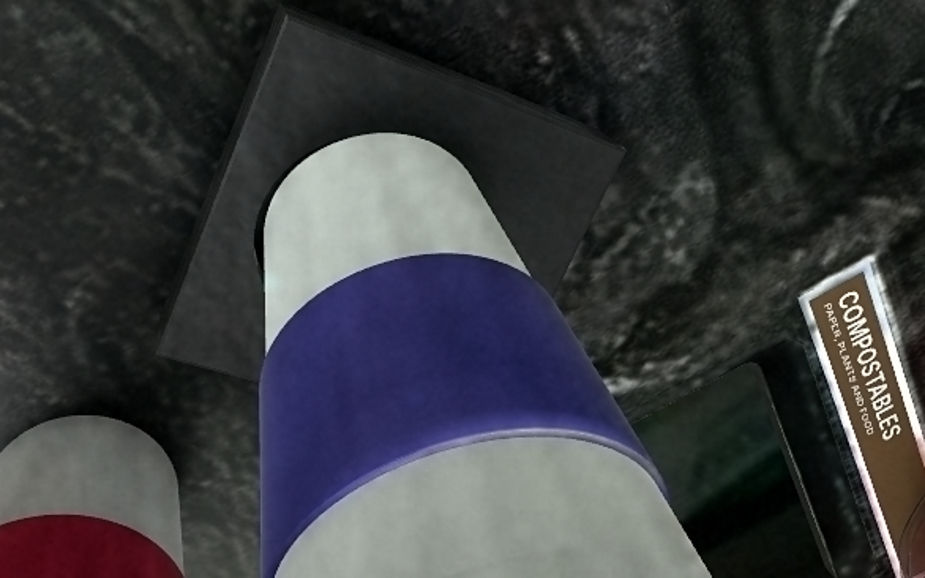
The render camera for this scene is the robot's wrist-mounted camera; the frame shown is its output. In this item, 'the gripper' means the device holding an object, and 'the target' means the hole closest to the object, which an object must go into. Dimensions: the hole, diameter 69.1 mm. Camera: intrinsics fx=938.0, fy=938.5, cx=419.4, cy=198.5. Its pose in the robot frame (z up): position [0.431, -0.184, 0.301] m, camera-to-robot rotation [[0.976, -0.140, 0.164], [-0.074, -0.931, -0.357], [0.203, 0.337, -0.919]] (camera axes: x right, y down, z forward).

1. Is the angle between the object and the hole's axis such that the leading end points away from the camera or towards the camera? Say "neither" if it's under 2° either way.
Towards
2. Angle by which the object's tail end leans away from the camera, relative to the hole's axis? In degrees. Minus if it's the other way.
16
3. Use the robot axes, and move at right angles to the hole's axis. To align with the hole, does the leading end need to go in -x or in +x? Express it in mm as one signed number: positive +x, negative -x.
-2.0
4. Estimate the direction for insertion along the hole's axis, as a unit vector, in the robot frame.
[0.00, 0.00, -1.00]
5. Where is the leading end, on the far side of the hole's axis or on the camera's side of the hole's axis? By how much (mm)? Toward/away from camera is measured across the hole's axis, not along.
10.0 mm to the camera's side
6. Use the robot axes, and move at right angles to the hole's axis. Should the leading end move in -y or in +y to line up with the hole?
-y
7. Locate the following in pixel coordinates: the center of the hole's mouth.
(364, 241)
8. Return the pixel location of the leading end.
(372, 219)
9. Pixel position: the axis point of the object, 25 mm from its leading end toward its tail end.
(387, 272)
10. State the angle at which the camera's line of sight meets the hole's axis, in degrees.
24
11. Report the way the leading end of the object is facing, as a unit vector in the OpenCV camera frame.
[-0.21, -0.59, 0.78]
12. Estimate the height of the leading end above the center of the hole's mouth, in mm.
9.9
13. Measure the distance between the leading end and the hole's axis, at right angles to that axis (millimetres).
11.1
